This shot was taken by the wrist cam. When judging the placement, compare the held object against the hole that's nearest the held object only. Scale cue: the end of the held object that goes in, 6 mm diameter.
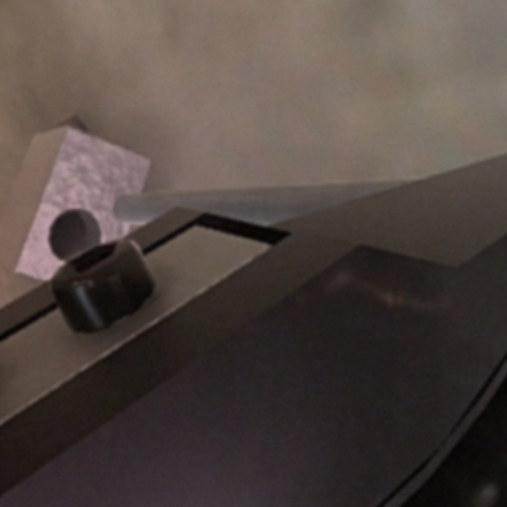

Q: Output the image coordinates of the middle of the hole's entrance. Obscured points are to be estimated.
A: (75, 236)
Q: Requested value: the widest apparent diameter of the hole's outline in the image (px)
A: 56 px
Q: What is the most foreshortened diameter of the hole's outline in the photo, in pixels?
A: 52 px
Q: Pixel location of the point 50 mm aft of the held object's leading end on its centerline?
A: (307, 206)
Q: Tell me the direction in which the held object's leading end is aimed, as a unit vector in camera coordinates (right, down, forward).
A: [-0.54, 0.09, 0.84]
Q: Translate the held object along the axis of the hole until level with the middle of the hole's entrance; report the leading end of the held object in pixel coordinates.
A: (98, 206)
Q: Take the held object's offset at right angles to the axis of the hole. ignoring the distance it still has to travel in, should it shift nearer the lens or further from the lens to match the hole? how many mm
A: nearer the lens, 3.8 mm
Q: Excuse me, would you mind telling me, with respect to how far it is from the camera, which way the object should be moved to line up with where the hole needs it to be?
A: Nearer the camera
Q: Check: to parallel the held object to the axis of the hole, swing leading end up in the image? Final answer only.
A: yes
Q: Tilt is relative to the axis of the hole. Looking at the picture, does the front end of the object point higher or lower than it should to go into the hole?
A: lower
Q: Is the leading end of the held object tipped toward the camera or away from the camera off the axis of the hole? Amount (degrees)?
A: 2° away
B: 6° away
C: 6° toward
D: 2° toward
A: C
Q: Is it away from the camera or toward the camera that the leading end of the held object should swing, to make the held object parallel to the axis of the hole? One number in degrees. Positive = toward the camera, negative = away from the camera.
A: -6
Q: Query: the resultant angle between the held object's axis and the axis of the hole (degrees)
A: 7°
